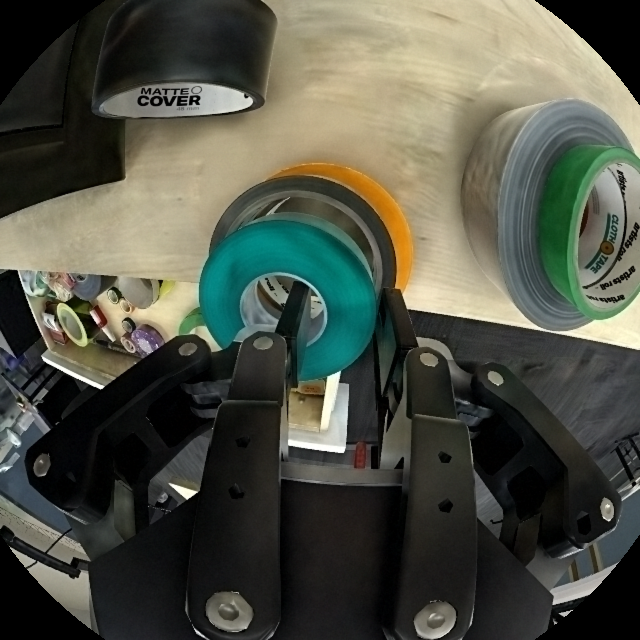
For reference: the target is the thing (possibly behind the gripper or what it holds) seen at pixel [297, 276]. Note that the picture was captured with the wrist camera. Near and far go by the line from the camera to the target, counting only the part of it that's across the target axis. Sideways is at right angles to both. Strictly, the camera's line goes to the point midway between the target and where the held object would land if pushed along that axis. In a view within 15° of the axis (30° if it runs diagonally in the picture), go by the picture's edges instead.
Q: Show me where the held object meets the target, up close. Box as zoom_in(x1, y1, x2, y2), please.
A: zoom_in(210, 140, 490, 420)
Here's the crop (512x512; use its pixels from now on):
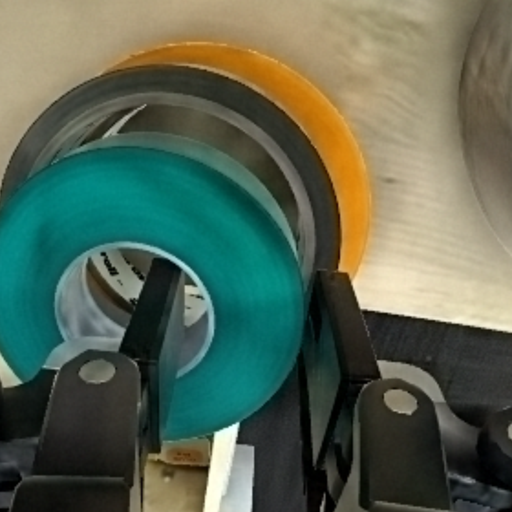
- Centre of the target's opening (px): [160, 248]
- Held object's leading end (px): [149, 279]
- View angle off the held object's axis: 28 degrees
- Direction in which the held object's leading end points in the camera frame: [0.09, -0.52, 0.85]
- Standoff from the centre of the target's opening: 10.8 mm
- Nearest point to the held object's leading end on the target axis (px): [152, 265]
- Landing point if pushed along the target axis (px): [157, 261]

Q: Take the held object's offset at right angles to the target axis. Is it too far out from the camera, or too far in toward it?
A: Too far out from the camera, 3.7 mm.

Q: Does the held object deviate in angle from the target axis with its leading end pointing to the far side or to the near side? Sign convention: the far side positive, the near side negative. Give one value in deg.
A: 1

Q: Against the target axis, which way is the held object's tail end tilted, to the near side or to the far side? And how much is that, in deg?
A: 1 degree to the near side
